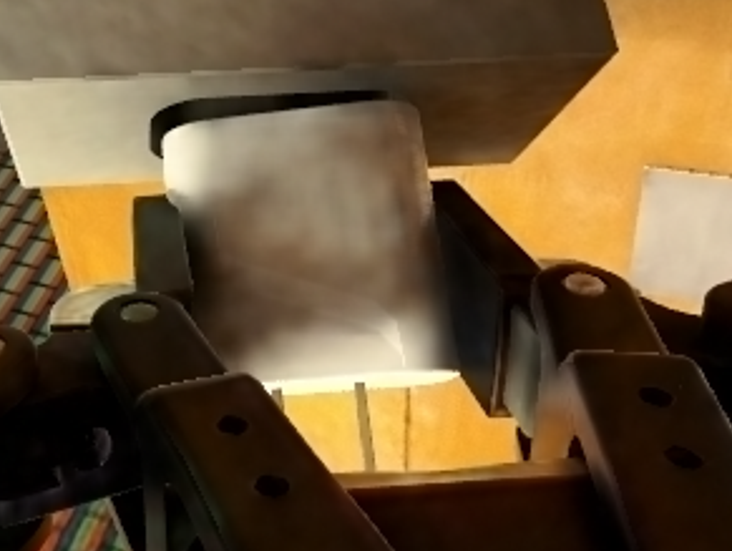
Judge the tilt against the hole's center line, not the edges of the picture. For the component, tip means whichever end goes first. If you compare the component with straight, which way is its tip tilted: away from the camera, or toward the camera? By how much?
Toward the camera, 4 degrees
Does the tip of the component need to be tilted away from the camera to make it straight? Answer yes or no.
yes
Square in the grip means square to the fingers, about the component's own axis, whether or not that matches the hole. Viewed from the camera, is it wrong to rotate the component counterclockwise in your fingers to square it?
Yes
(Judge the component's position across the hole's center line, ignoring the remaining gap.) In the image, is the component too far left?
No
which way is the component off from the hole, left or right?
right
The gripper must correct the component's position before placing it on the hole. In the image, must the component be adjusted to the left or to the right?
To the left
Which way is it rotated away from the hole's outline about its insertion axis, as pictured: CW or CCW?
CCW
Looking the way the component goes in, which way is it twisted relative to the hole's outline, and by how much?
Counterclockwise, 10°
